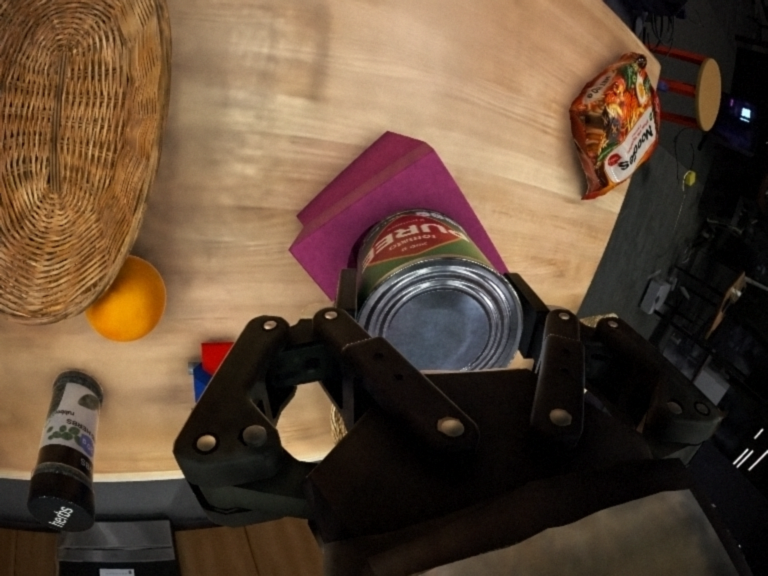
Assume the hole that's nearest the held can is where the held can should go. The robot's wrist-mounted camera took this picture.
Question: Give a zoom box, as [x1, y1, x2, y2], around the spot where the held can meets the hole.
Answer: [300, 140, 580, 420]
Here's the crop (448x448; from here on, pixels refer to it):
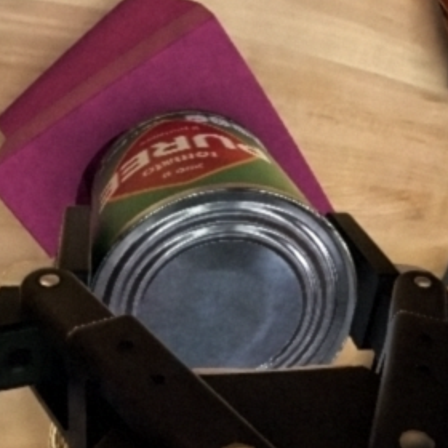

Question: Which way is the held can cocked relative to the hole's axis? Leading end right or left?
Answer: left

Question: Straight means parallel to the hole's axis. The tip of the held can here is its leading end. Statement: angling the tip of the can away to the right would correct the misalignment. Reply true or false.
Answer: true

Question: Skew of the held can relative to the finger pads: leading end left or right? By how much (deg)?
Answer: 0 deg

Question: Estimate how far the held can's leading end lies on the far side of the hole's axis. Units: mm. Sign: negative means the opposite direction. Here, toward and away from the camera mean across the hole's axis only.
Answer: -4.8

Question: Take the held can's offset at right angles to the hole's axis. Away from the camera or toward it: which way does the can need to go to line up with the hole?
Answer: away

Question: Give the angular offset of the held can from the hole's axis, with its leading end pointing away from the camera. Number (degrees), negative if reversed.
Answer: 1

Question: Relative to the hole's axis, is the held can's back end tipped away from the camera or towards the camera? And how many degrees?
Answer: 1 deg towards
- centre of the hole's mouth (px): (172, 212)
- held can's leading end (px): (186, 201)
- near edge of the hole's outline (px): (158, 119)
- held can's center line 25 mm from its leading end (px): (196, 231)
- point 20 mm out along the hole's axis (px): (175, 238)
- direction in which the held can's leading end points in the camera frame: [-0.05, -0.42, 0.91]
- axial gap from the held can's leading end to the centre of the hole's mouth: 2.7 mm
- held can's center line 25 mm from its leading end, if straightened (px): (191, 233)
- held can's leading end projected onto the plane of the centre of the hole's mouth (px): (186, 198)
